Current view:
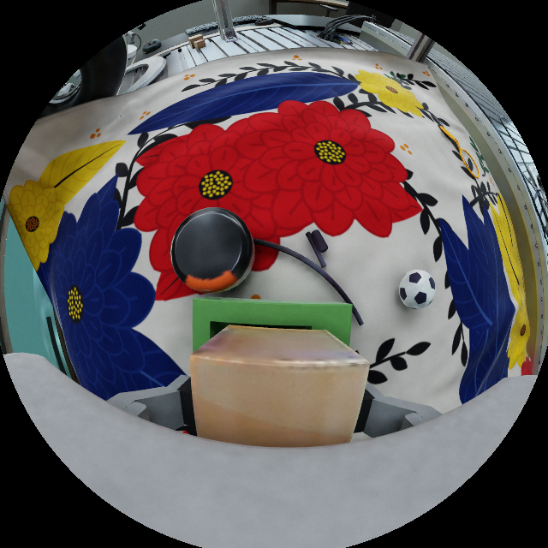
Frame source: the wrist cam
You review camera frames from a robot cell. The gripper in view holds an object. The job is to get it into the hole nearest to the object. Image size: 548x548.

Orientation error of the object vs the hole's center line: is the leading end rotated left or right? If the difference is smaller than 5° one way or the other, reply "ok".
ok
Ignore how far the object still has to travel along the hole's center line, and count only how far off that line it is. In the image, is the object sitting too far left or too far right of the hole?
Right
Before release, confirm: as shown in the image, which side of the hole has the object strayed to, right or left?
Right
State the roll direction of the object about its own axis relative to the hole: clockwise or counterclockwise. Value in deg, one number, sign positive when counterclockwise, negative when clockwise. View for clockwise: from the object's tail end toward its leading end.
-1
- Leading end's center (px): (274, 373)
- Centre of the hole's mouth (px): (258, 372)
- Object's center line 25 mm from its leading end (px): (275, 393)
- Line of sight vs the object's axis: 25°
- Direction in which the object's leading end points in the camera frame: [0.00, 0.08, 1.00]
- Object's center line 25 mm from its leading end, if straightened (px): (275, 393)
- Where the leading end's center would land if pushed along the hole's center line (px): (274, 371)
